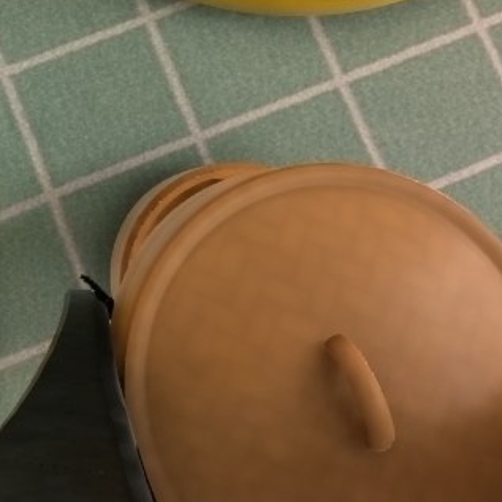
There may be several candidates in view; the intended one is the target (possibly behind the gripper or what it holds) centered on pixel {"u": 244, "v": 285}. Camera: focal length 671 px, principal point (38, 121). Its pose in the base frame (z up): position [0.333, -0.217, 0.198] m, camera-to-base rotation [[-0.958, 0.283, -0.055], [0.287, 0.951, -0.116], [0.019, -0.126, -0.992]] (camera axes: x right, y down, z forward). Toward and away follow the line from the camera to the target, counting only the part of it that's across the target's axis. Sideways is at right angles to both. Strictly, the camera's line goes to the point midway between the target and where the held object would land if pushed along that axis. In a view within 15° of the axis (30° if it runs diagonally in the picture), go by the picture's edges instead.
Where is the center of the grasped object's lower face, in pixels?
(295, 356)

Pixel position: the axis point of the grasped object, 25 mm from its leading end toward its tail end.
(371, 400)

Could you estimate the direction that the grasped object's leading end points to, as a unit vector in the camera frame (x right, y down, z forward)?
[0.00, 0.12, 0.99]

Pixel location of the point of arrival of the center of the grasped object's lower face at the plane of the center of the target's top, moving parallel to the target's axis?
(204, 306)

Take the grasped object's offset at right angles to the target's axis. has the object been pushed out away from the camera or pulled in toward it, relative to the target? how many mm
pulled in toward the camera, 7.4 mm

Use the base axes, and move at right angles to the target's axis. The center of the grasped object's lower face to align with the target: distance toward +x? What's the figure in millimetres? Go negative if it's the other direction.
-11.2

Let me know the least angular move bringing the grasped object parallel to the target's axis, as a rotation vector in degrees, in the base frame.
[0, -1, 0]

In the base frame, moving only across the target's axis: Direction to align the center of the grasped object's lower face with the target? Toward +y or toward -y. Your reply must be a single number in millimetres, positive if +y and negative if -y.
-1.8

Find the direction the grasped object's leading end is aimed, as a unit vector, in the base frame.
[-0.01, 0.00, -1.00]
